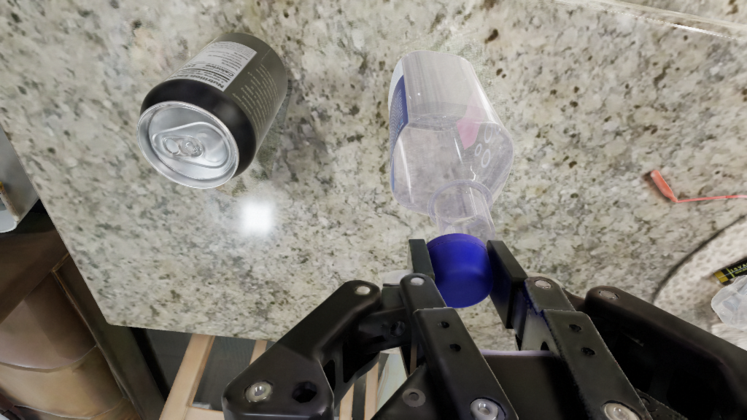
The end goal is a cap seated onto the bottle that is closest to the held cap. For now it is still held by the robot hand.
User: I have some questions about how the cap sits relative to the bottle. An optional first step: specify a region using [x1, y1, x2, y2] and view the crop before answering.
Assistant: [380, 200, 530, 350]
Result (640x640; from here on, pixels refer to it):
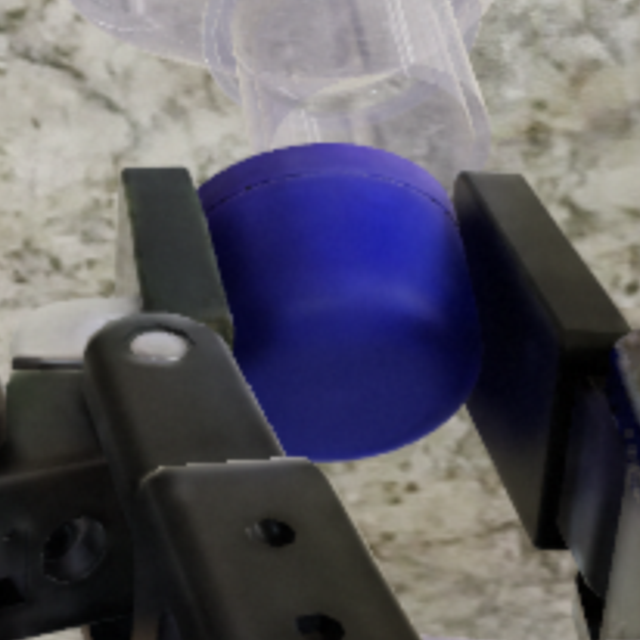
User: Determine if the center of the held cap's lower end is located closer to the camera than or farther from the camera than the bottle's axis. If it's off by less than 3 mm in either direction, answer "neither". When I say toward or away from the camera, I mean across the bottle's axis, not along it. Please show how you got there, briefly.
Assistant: Leading end at [310, 237], bottle at [370, 151]
Gap along the axis ≈ 5.2 mm
Pushed straight on, it lands at [303, 203]
Its miss has a component of 38.2 px farther from the camera
Scale that way ≈ 6.51 px/mm
Offset = 38.2 / 6.51 = 5.9 mm
Answer: Farther
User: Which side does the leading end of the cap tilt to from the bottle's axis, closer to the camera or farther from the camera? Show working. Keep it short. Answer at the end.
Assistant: Leading end at [310, 237]
20 mm back along its center line: [337, 394]
If it were straight, that would be at [339, 386]
The difference has a component of 8.3 px farther from the camera
At about 6.4 px/mm, that's 8.3 / 6.4 = 1.3 mm
Its rear end leans asin(1.3 / 20) = 4° that way, so its leading end points closer to the camera
Answer: Closer
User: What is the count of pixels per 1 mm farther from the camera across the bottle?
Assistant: 6.7
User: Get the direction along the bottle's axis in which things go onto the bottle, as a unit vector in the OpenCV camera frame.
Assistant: [0.02, -0.63, 0.77]
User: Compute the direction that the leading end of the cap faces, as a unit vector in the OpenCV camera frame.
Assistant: [0.02, -0.69, 0.73]
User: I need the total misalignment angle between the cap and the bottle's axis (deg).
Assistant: 4
